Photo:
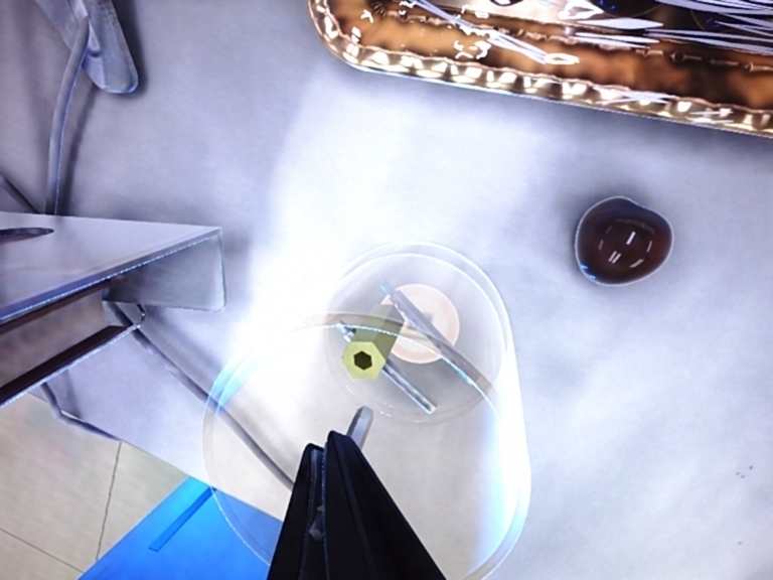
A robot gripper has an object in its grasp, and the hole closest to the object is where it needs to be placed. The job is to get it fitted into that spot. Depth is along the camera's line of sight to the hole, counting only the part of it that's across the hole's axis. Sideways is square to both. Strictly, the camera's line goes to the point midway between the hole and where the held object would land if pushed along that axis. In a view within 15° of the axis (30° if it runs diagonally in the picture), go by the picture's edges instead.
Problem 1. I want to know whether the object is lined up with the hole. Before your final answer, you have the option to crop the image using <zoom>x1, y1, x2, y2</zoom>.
<zoom>330, 300, 470, 440</zoom>
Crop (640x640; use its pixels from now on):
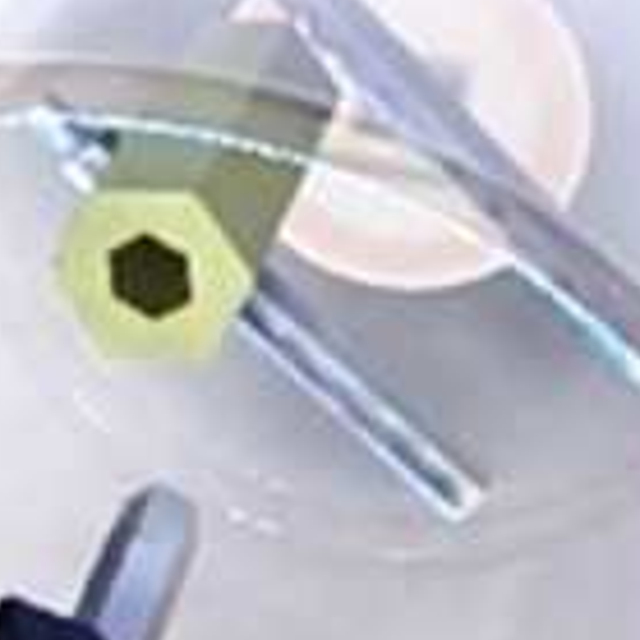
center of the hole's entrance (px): (150, 276)
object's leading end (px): (162, 518)
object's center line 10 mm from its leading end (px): (125, 607)
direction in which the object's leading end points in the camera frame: [0.19, -0.32, 0.93]
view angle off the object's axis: 35°

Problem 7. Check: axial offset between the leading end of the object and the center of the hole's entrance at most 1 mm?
no
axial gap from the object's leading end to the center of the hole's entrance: 11 mm
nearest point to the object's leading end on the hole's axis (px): (108, 349)
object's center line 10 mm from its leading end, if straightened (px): (123, 604)
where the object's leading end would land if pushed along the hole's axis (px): (199, 437)

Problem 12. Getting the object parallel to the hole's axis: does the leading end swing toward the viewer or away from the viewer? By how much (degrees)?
away, 1°

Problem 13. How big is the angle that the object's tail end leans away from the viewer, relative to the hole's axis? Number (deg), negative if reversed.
1

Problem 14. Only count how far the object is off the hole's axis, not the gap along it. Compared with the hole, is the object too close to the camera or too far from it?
Too far

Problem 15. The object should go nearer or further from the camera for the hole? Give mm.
Nearer, 10 mm.
